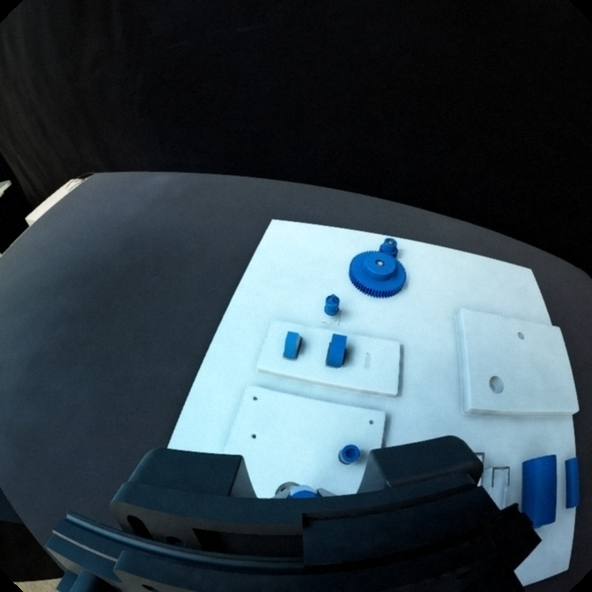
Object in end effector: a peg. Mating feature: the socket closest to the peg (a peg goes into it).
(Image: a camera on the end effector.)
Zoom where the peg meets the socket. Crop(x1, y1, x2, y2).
crop(250, 440, 350, 540)
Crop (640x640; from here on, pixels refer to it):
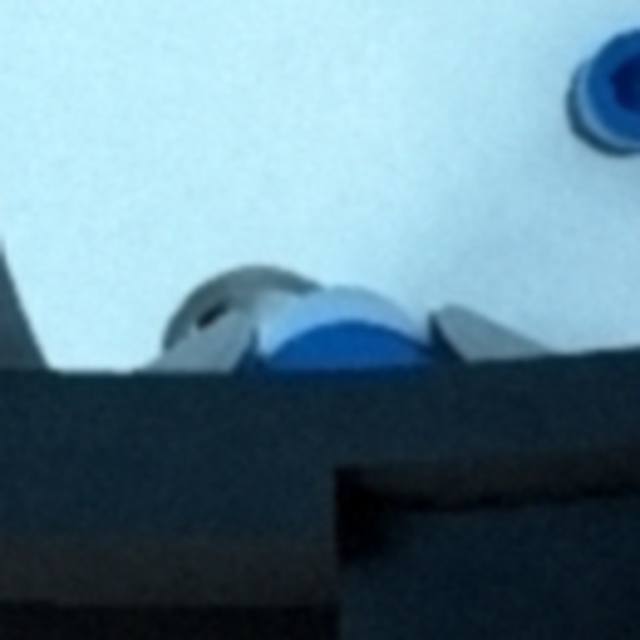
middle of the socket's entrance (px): [262, 362]
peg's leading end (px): [343, 358]
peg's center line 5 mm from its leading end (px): [344, 363]
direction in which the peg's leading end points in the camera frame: [0.02, 0.58, 0.81]
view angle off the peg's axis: 6°

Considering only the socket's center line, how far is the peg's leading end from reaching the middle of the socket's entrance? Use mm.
Unclear when looking along the axis: about 0 to 21 mm. A side view would settle it.
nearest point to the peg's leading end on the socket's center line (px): [256, 367]
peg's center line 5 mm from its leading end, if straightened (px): [343, 360]
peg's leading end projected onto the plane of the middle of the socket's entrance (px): [343, 354]

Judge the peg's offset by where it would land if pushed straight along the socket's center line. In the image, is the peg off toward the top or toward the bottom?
Top
